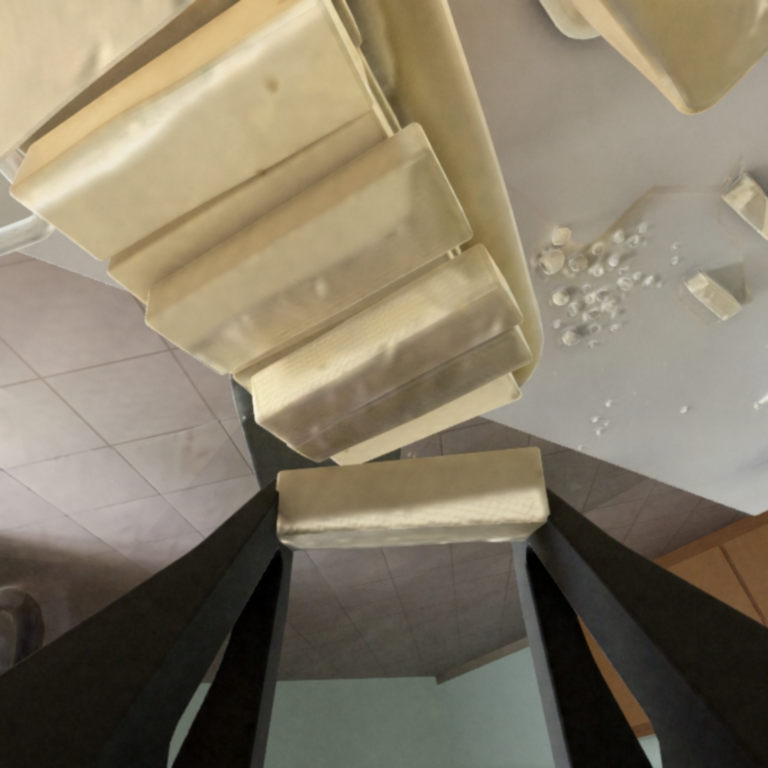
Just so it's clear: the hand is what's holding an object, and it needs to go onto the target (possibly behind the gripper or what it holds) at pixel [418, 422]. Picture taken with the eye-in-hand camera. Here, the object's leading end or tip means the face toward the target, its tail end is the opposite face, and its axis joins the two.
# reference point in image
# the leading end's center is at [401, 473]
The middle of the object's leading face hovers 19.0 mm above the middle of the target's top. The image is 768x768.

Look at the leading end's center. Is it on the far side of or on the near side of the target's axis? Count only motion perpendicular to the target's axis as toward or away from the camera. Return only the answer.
near side

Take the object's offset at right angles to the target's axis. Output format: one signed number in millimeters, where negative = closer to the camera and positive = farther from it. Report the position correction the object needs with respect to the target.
12.5

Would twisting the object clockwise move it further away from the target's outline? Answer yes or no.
Yes

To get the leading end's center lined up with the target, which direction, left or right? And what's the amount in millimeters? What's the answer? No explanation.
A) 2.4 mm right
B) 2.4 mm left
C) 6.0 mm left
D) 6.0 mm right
D

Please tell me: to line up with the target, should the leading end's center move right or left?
right

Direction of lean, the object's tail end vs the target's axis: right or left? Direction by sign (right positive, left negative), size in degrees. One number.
-11

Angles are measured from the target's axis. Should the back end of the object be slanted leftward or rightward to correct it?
It should be slanted rightward.

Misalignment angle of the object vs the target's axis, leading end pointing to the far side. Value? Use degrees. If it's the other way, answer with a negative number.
-10

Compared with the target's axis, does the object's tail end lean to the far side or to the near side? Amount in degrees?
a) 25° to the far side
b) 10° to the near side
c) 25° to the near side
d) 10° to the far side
d
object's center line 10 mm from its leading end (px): [403, 524]
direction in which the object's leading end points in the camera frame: [-0.01, -0.89, 0.46]
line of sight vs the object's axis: 72°
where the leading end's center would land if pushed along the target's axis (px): [384, 397]
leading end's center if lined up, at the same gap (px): [436, 494]
